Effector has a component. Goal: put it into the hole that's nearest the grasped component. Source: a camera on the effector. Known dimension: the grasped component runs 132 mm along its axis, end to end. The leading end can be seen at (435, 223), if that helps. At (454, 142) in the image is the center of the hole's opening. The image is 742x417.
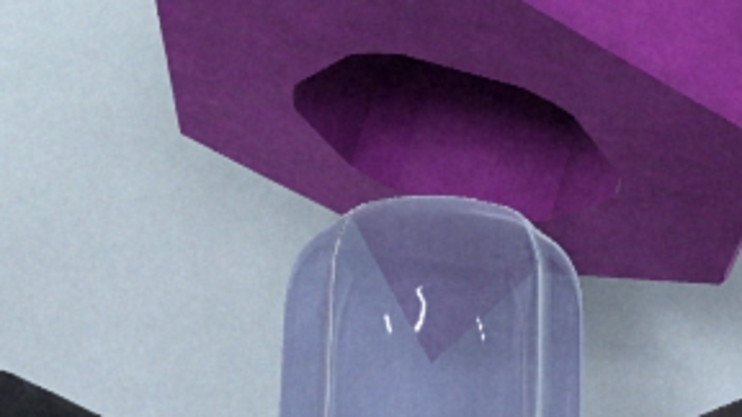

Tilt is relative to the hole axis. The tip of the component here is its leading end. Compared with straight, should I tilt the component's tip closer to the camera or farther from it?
Closer to the camera.

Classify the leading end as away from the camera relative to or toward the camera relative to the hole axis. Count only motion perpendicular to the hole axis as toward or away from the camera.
Away

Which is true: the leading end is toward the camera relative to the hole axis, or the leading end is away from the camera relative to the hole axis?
Away

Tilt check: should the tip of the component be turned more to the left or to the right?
right

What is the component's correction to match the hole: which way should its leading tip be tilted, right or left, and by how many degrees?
Right, 14 degrees

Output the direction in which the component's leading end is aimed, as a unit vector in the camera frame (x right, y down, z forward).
[0.03, -0.94, 0.34]

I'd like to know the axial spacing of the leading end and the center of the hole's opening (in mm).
3.0

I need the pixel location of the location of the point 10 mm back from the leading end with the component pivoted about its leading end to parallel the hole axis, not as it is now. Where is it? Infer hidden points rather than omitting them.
(390, 365)

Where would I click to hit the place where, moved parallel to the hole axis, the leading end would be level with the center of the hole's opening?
(448, 182)
